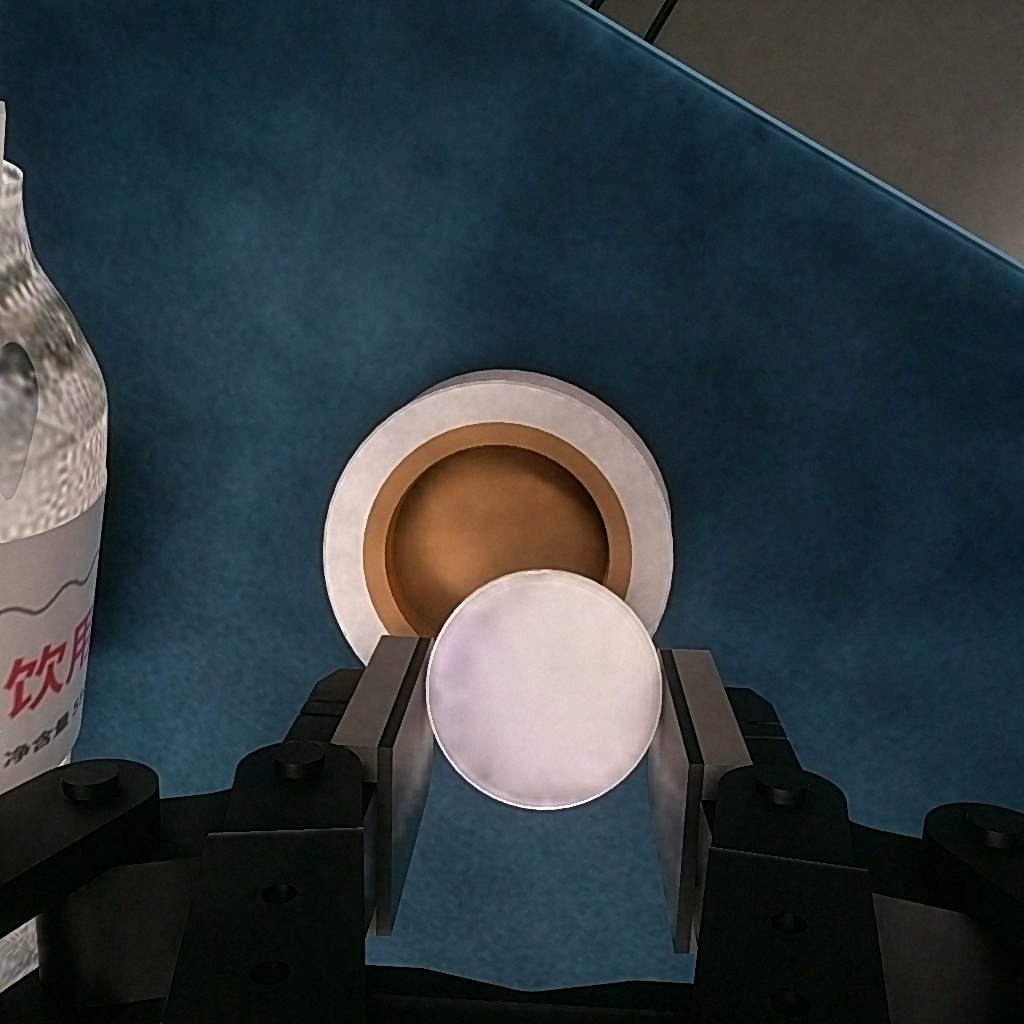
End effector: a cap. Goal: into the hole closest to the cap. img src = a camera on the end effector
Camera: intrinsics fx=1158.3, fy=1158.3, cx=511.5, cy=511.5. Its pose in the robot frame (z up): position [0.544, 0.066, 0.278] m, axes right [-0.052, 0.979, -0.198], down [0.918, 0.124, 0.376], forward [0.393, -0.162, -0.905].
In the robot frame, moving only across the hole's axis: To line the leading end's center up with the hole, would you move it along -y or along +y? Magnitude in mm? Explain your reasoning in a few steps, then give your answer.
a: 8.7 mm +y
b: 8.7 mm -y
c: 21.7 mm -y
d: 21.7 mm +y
Move right ≈ -7.2 mm, along [-0.07, 0.99, -0.15]
Move toward the bottom of the picture ≈ -15.4 mm, along [0.96, 0.10, 0.27]
y: -7.2 × 0.99 + -15.4 × 0.1 = -8.7 mm
Answer: b

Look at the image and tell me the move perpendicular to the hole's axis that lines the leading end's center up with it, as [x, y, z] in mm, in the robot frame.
[-14.2, -8.7, -3.0]

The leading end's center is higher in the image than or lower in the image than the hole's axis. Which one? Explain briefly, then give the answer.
Leading end at (542,684), hole at (496,557)
Gap along the axis ≈ 13.6 mm
Pushed straight in, it lands at (545,660)
Its miss has a component of 102.2 px toward the bottom of the picture
Scale that way ≈ 6.66 px/mm
Offset = 102.2 / 6.66 = 15.3 mm
Answer: lower

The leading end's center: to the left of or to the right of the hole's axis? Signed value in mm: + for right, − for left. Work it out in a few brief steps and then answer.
Leading end at (542,684), hole at (496,557)
Gap along the axis ≈ 13.6 mm
Pushed straight in, it lands at (545,660)
Its miss has a component of 48.7 px right
Scale that way ≈ 6.76 px/mm
Offset = 48.7 / 6.76 = 7.2 mm
Answer: 7.2

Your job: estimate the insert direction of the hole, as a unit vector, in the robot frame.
[0.28, -0.13, -0.95]

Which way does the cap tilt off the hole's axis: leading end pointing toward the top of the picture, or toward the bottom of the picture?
down

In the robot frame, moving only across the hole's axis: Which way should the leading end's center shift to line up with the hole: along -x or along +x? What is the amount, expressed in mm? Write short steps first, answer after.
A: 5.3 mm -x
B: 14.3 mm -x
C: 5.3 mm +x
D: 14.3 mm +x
Move right ≈ -7.2 mm, along [-0.07, 0.99, -0.15]
Move toward the bottom of the picture ≈ -15.4 mm, along [0.96, 0.10, 0.27]
x: -7.2 × -0.07 + -15.4 × 0.96 = -14.3 mm
Answer: B

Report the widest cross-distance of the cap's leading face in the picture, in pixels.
233 px

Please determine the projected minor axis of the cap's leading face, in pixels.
229 px

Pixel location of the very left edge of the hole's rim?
(384,556)

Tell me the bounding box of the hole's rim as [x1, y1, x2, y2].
[384, 444, 609, 667]

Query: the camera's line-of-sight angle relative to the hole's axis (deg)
10 degrees

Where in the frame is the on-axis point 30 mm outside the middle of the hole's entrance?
(480,595)

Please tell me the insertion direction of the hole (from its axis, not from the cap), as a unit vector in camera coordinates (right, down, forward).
[0.05, -0.12, 0.99]

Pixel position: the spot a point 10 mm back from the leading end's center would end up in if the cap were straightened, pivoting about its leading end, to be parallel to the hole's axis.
(541,704)

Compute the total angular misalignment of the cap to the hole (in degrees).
14 degrees
